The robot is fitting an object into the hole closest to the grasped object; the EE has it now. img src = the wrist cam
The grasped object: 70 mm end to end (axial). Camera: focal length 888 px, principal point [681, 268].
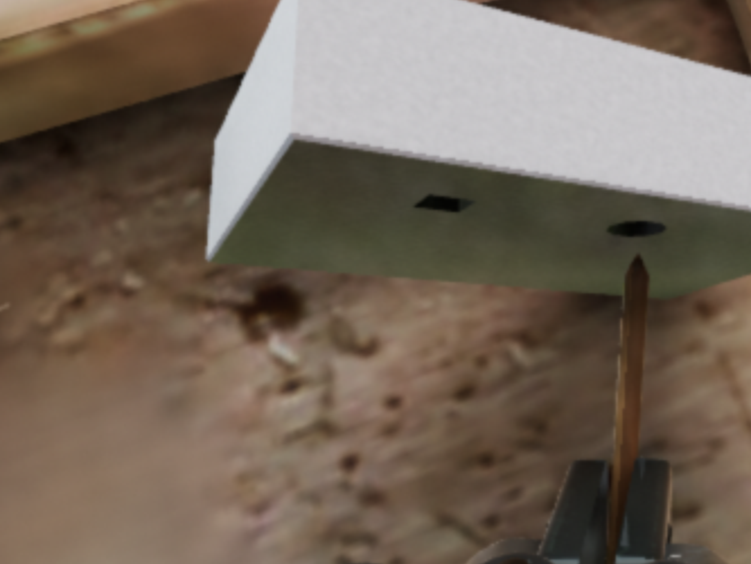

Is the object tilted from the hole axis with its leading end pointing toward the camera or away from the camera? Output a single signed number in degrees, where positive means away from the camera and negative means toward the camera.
-16
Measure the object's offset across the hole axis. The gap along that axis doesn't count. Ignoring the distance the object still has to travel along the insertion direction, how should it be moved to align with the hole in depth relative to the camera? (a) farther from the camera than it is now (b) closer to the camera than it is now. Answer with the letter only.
b
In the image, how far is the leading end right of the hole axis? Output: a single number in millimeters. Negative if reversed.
0.2
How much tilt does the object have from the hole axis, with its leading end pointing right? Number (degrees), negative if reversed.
5
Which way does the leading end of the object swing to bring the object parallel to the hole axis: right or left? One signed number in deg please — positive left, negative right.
5
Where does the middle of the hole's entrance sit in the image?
[636, 229]
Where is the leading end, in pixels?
[638, 251]
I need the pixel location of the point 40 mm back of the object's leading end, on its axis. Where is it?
[624, 471]
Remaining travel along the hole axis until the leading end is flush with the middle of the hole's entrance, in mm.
2.7 mm
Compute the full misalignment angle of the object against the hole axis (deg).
17°
